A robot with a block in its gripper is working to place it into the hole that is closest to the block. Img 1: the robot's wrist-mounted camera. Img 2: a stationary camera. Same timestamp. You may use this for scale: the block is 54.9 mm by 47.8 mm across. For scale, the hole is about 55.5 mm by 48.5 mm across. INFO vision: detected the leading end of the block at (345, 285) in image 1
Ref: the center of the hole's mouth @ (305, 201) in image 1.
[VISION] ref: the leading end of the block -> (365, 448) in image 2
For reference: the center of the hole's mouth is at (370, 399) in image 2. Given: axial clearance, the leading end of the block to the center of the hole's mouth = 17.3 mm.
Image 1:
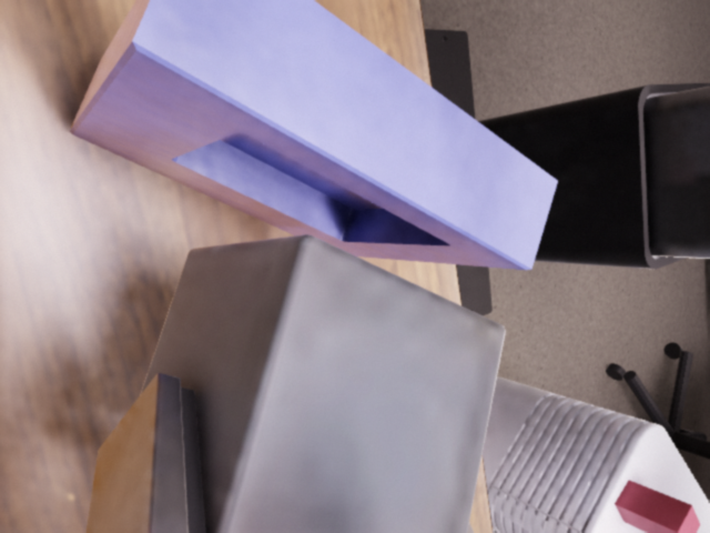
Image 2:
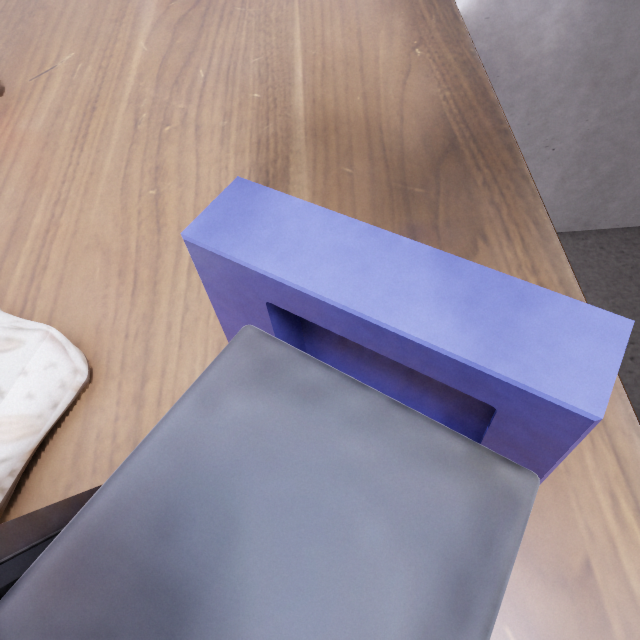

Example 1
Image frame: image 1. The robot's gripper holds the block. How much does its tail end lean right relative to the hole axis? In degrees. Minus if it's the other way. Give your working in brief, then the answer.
Leading end at (345, 285)
50 mm back along its center line: (282, 525)
If it were straight, that would be at (266, 513)
The difference has a component of 16.8 px right
At about 4.93 px/mm, that's 16.8 / 4.93 = 3.4 mm
Its tail end leans asin(3.4 / 50) = 4° that way, so its leading end points left
Final answer: +4
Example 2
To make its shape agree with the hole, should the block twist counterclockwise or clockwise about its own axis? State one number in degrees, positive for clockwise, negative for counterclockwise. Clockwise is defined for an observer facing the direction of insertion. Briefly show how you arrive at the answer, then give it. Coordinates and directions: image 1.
Across its leading end, its midline runs from (237, 240) to (427, 320)
Matched to the hole, that would run from (233, 240) to (433, 320)
So it's rolled about 4° clockwise
Final answer: -4
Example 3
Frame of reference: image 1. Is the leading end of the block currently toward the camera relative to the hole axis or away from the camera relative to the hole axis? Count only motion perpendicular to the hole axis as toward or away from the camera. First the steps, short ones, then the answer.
Image 1: leading end at (345, 285), hole at (305, 201)
Image 2: leading end at (365, 448), hole at (370, 399)
Let g be the gap along the axis, d the offset away from image 1's camera, and s the offset to the right in image 1
s ≈ 15.2 mm
In image 1 it looks 14.2 mm out along the axis: 0.97 g + 0.22 d - 0.01 s = 14.2
In image 2 it looks 4.2 mm across the axis (right is positive): 0.65 d + 0.76 s = 4.2
Solving: g = 17.4 mm, d = -11.3 mm
Final answer: toward
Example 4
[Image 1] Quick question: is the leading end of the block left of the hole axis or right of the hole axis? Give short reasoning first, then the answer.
Leading end at (345, 285), hole at (305, 201)
Gap along the axis ≈ 17.3 mm
Pushed straight in, it lands at (370, 212)
Its miss has a component of 65.3 px right
Scale that way ≈ 4.31 px/mm
Offset = 65.3 / 4.31 = 15.2 mm
Final answer: right
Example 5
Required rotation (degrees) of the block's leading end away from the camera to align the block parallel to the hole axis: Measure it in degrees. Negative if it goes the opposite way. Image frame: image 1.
-5
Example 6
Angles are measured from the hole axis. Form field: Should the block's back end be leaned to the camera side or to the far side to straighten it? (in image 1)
The back end should be leaned 5° to the far side.
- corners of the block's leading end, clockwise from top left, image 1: (188, 246), (308, 230), (509, 326), (366, 316)
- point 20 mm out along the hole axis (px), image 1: (276, 278)
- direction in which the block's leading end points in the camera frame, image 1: [0.25, -0.94, 0.23]
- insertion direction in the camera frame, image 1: [0.32, -0.94, 0.14]
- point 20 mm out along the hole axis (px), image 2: (329, 467)
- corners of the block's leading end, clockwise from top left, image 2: (246, 318), (545, 474), (461, 553), (260, 433)
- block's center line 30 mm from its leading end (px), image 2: (284, 590)
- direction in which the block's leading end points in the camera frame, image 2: [0.51, -0.66, 0.55]
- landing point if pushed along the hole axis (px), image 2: (403, 382)
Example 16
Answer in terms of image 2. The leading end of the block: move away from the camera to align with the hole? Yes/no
yes
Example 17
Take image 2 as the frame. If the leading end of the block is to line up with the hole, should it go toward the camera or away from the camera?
away
